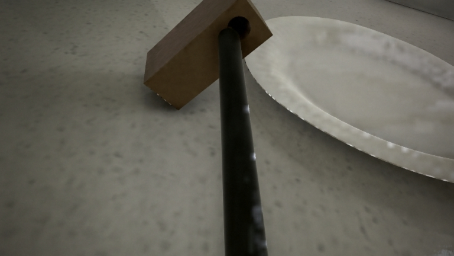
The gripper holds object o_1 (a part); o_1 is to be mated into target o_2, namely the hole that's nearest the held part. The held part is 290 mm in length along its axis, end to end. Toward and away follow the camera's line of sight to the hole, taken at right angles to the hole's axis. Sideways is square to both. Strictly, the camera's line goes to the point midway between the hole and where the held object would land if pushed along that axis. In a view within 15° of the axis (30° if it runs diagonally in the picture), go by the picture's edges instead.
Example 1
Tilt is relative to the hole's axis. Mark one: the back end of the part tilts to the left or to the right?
left

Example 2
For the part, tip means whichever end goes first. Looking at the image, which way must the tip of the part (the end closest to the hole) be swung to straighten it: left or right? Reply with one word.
left

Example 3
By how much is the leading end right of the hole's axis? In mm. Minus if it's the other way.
-6

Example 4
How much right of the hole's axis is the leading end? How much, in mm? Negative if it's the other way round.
-6

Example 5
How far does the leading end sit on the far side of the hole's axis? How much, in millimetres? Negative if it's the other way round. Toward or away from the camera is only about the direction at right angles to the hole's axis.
1

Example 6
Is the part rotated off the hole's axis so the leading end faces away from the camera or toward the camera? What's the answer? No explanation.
toward

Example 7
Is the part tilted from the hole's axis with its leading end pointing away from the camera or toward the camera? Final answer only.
toward
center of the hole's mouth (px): (239, 28)
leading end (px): (228, 37)
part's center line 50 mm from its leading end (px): (233, 113)
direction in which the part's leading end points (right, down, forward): [-0.03, -0.72, 0.69]
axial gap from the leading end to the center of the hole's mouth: 3 mm
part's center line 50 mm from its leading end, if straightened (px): (251, 104)
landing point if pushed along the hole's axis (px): (227, 35)
